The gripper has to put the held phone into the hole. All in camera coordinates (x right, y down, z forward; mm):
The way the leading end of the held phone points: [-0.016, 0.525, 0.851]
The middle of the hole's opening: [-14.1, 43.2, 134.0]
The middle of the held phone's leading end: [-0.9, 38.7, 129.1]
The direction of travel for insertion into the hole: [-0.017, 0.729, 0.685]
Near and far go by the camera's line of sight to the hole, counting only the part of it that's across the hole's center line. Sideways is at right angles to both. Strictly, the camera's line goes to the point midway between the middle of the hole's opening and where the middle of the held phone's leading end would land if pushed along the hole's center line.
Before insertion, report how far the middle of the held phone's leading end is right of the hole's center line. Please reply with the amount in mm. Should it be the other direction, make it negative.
13

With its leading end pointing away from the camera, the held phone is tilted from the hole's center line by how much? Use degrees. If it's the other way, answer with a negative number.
15

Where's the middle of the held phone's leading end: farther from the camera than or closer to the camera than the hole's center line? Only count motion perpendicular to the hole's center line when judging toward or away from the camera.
closer

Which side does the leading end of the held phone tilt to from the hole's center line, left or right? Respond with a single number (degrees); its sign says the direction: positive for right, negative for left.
1
